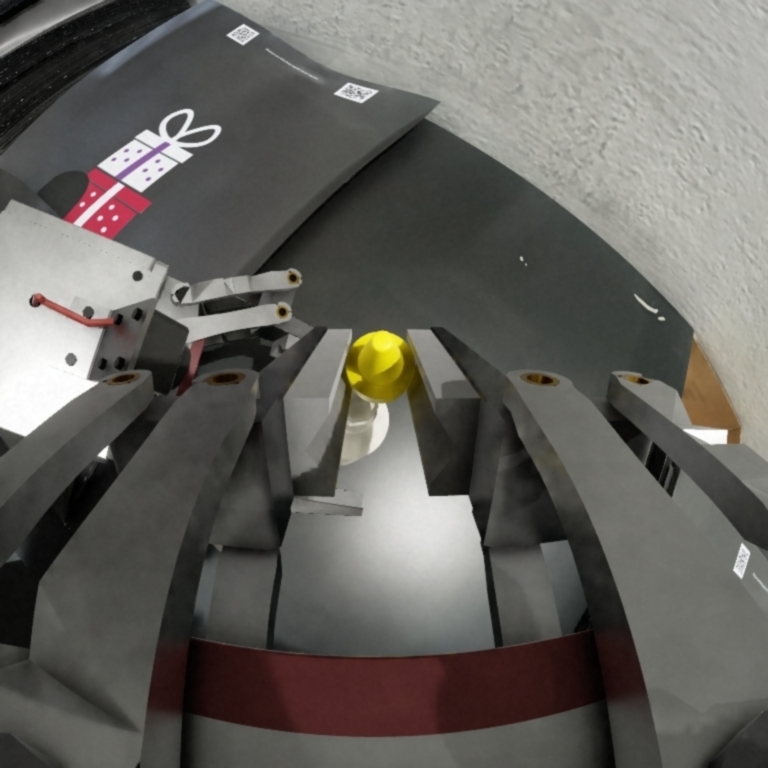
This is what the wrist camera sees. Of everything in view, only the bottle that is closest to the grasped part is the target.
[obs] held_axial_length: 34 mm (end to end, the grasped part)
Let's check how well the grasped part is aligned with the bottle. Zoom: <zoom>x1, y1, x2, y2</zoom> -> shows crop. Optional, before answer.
<zoom>310, 330, 450, 470</zoom>
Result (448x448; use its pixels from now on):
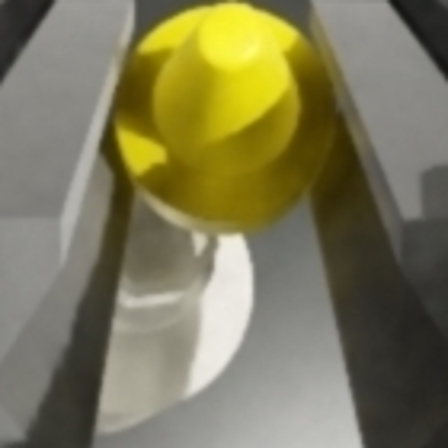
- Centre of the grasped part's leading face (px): (222, 136)
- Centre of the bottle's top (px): (150, 227)
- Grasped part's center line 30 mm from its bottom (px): (230, 50)
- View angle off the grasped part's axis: 12°
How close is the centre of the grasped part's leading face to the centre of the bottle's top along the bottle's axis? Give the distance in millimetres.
Hard to tell when looking along the axis: roughly 6 to 20 mm. A side view would help.
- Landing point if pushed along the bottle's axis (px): (202, 170)
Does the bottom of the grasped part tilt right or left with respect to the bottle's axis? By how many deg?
Right, 8°
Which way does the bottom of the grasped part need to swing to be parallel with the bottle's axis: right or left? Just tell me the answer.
Left
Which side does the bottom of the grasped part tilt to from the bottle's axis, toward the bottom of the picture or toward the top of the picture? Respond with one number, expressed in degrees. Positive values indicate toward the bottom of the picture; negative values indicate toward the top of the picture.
-3
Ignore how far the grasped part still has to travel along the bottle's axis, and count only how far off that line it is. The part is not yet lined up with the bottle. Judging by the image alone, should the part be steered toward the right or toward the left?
Toward the left
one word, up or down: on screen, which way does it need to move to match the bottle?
down
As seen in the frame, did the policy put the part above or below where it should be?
Above
